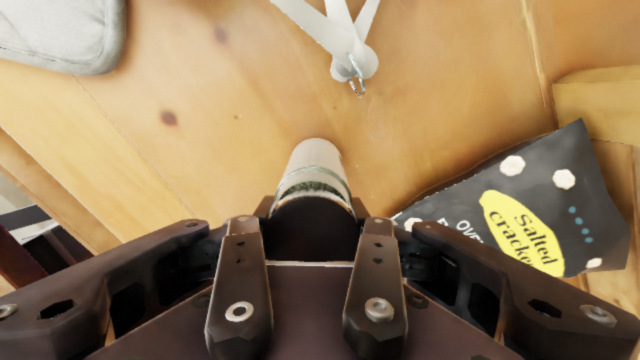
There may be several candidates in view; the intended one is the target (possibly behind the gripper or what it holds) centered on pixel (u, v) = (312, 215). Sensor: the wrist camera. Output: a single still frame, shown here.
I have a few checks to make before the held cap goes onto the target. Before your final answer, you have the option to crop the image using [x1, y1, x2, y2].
[240, 170, 380, 310]
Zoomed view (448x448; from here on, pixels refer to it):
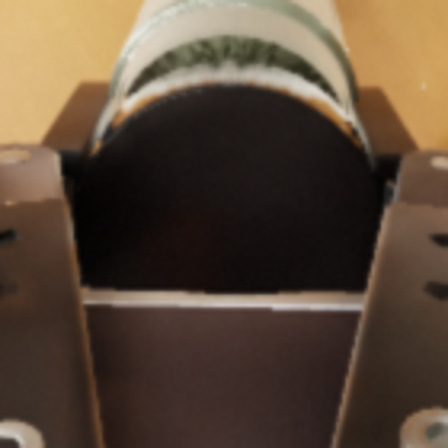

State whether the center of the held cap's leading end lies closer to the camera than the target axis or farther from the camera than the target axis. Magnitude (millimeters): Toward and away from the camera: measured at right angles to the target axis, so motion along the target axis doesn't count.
6.3 mm farther

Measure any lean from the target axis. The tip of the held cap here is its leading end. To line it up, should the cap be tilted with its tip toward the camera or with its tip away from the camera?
Tilt it 8.8° with its tip toward the camera.
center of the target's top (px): (231, 144)
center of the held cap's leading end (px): (231, 197)
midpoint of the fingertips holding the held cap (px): (231, 134)
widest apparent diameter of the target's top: 250 px
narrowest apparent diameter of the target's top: 217 px
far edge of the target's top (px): (224, 247)
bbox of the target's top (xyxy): [106, 29, 355, 246]
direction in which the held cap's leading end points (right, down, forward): [0.00, -0.23, 0.97]
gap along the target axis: 5.4 mm
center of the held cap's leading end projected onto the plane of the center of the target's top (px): (232, 178)
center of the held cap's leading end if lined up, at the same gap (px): (229, 162)
